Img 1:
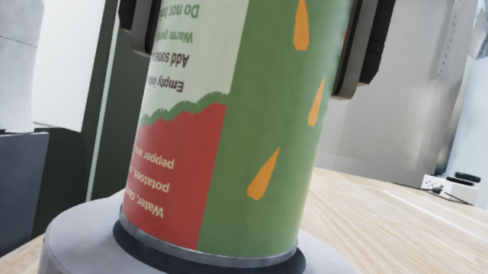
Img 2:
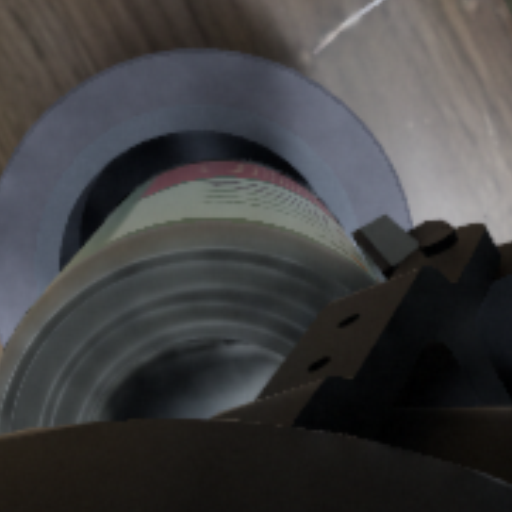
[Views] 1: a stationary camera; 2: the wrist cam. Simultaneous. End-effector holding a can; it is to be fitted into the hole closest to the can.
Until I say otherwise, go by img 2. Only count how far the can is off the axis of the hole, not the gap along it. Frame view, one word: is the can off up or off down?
down
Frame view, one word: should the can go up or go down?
up
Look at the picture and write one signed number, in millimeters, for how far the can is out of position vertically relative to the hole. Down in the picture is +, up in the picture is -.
+5.4 mm
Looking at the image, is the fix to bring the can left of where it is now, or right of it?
The fix is to bring it left.
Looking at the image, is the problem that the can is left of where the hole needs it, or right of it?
It's right of it.
